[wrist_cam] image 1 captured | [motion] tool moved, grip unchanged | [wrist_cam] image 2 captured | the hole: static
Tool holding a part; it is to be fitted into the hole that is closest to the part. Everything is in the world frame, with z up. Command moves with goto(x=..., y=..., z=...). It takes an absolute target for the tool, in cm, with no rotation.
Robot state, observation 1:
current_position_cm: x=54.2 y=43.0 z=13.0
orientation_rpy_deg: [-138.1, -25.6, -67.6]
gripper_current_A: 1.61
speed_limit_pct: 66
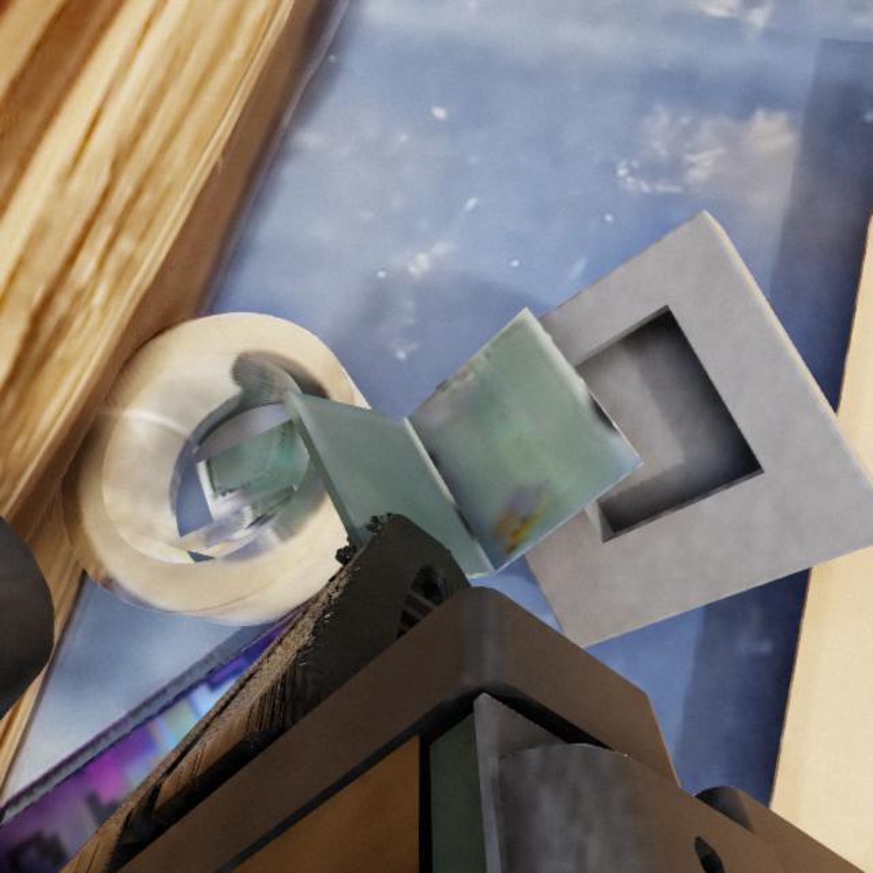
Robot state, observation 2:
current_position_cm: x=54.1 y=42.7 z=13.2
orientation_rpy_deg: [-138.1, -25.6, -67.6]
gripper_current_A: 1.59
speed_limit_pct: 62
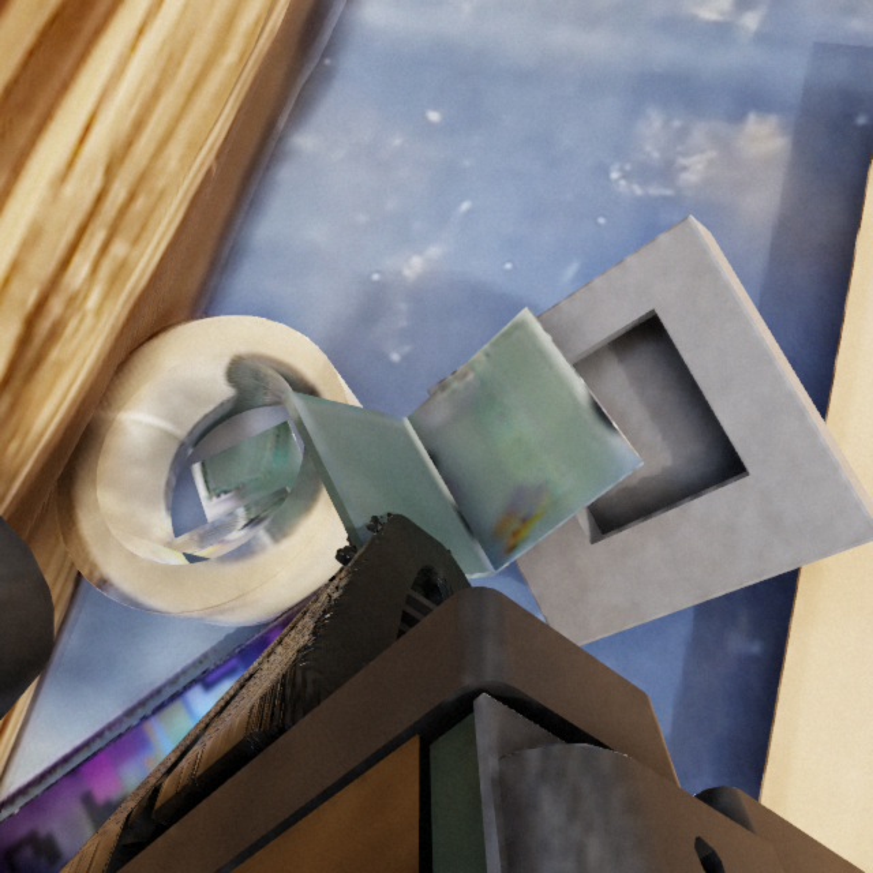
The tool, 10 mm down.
goto(x=54.1, y=42.7, z=12.2)
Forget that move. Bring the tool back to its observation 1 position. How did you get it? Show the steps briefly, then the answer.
Now at x=54.1 y=42.7 z=13.2
Move by x=0.1 y=0.3 z=-0.2
x: 54.1 + 0.1 = 54.2
y: 42.7 + 0.3 = 43.0
z: 13.2 - 0.2 = 13.0
=> goto(x=54.2, y=43.0, z=13.0)
